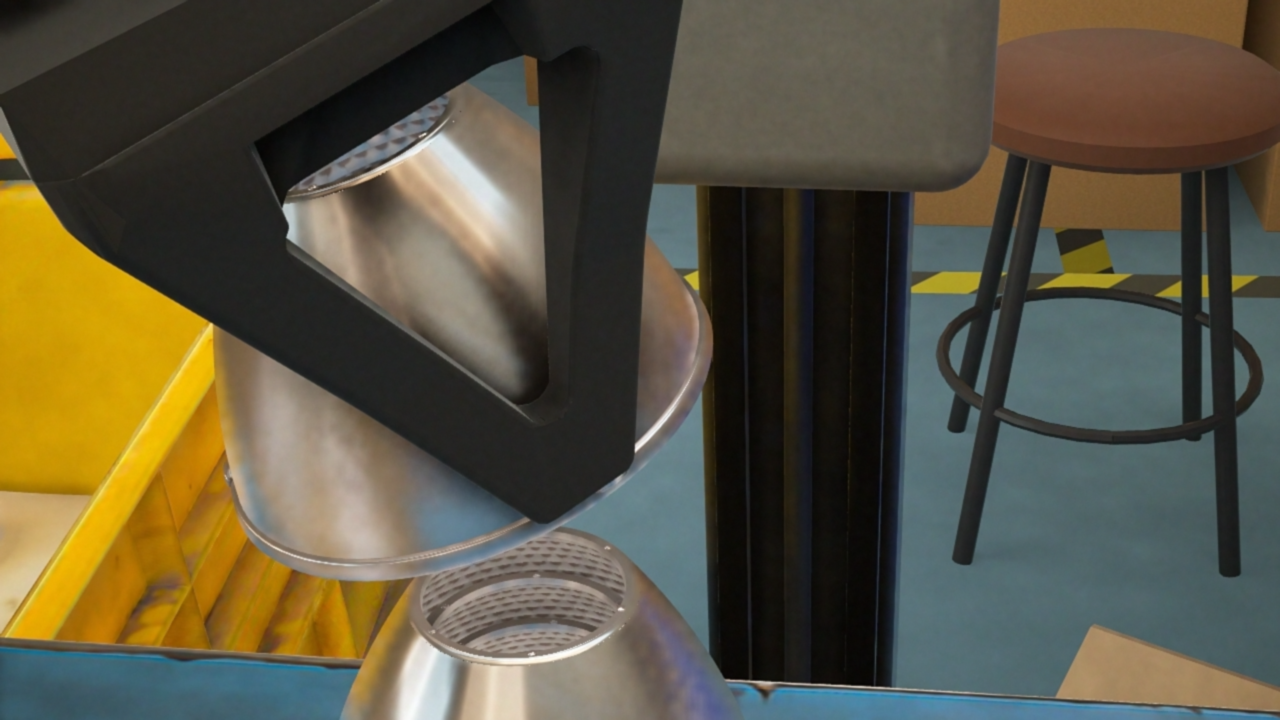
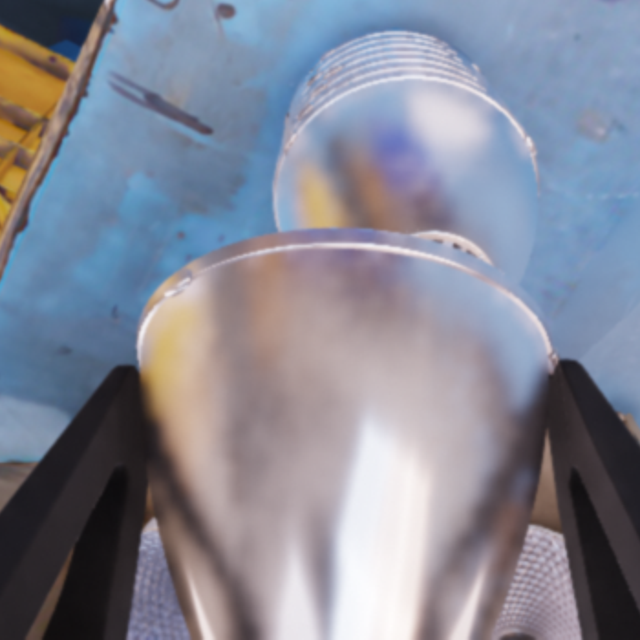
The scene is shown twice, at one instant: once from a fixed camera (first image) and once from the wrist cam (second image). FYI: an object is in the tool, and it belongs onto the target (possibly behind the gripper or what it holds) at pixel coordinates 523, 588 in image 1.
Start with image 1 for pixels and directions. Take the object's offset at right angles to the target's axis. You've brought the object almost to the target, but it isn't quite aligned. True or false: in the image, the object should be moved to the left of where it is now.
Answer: False

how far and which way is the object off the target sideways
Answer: 5 mm left

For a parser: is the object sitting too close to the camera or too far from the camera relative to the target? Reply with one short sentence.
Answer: It is too far from the camera.

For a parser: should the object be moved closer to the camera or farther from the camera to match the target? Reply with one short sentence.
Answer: It should be moved closer to the camera.

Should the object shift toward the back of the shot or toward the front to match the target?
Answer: Toward the front

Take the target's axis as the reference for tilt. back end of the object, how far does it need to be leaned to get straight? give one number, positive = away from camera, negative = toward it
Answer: +3.7°

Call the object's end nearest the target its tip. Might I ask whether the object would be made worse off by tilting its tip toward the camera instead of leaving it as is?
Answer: No

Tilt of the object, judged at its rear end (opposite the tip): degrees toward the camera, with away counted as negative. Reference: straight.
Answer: 3.7°

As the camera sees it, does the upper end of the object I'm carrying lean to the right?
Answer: No

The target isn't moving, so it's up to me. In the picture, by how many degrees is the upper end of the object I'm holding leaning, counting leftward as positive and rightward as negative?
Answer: 16.0°
